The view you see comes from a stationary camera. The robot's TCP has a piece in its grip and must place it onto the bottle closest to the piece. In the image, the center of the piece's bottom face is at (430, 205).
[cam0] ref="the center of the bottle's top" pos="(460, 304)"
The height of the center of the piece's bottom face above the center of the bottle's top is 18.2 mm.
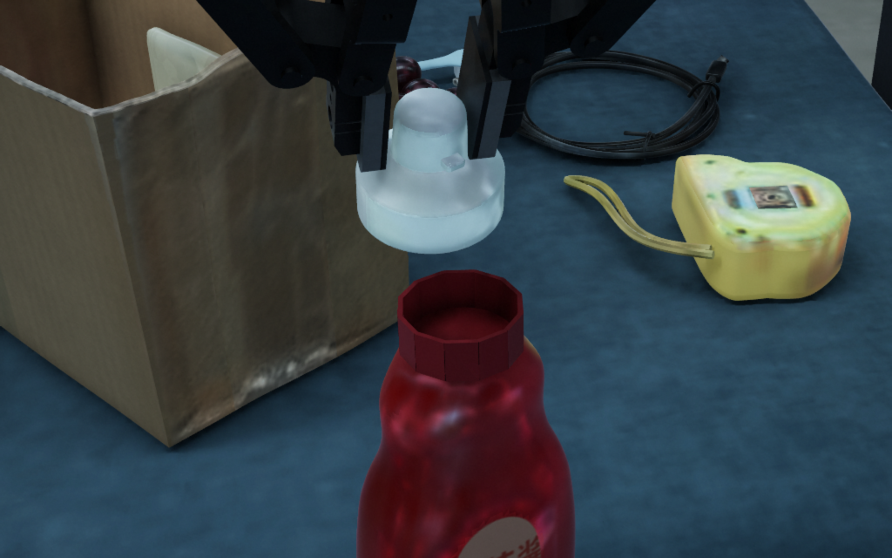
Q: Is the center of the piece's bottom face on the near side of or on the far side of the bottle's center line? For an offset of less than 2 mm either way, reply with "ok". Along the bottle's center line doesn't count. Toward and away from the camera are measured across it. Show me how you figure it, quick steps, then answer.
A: Leading end at (430, 205), bottle at (460, 304)
Gap along the axis ≈ 18.2 mm
Pushed straight on, it lands at (432, 258)
Its miss has a component of 47.5 px to the far side
Scale that way ≈ 2.01 px/mm
Offset = 47.5 / 2.01 = 23.6 mm
Answer: far side

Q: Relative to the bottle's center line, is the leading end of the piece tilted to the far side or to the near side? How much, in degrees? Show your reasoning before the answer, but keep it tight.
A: If it were straight, the piece would be seen about 57° from end-on
It's seen about 49° from end-on
Its top leans 57 - 49 = 8° to the near side, so its leading end points to the far side
Answer: 8° to the far side

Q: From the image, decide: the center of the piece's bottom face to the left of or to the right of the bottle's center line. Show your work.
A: Leading end at (430, 205), bottle at (460, 304)
Gap along the axis ≈ 18.2 mm
Pushed straight on, it lands at (432, 258)
Its miss has a component of 26.3 px left
Scale that way ≈ 3.48 px/mm
Offset = 26.3 / 3.48 = 7.6 mm
Answer: left

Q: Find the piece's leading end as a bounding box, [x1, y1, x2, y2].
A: [357, 159, 503, 255]

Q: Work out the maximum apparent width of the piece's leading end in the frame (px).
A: 146

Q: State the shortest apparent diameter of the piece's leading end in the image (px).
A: 95

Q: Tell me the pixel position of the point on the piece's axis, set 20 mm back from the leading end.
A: (430, 151)

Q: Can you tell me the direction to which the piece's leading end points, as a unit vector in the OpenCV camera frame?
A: [0.00, 0.73, 0.69]

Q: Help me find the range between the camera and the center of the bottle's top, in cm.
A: 44.9 cm

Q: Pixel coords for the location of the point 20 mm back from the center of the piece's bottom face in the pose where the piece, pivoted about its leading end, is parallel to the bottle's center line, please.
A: (428, 145)
